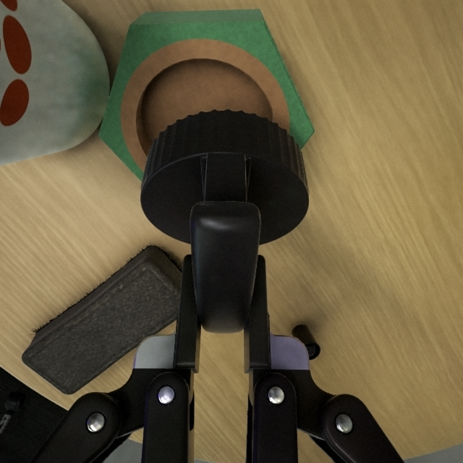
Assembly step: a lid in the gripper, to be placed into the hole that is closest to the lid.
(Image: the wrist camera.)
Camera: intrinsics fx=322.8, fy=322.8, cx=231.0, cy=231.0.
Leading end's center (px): (225, 172)
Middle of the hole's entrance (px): (205, 134)
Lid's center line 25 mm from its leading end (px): (224, 219)
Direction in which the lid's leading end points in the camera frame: [0.00, -0.86, 0.50]
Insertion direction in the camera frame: [0.00, -0.67, 0.74]
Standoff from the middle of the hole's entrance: 31.6 mm
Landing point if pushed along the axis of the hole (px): (226, 139)
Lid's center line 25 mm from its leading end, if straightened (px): (224, 206)
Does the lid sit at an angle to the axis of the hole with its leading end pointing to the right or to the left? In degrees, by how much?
1.9° left
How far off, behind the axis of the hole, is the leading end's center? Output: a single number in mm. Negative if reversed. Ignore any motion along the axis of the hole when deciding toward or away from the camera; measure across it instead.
+2.0
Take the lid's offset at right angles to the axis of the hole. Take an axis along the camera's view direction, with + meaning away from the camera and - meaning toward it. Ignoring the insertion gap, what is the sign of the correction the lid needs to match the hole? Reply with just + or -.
-
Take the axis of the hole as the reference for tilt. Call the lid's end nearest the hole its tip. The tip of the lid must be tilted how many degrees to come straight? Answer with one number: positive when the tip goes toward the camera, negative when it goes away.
-17.5°
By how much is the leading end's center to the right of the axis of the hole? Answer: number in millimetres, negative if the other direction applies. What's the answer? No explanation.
+11.0
